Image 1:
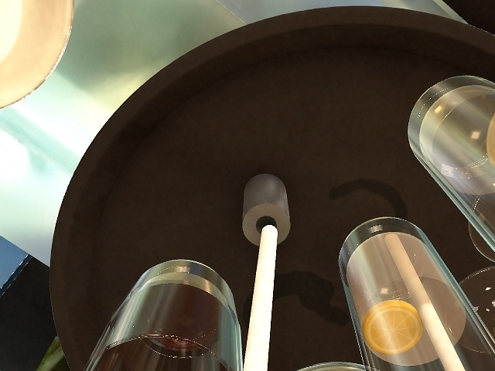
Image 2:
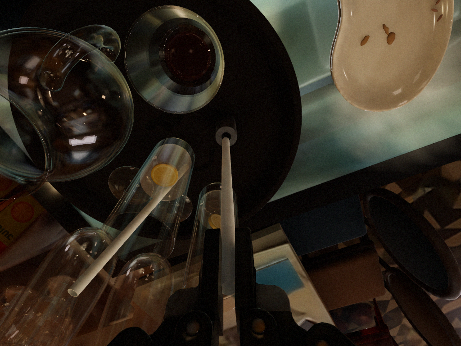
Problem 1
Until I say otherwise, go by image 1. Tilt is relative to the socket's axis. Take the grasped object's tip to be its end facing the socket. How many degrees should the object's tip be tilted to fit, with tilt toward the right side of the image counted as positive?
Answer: -4°
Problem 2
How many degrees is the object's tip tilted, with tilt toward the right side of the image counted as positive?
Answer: 4°
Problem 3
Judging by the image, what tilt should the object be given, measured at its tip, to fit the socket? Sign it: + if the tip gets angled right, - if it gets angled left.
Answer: -4°
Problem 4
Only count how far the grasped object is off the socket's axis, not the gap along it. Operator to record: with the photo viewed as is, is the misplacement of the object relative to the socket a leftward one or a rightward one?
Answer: Rightward
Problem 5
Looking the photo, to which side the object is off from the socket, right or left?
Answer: Right
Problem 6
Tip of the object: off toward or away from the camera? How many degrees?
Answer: Toward, 2°
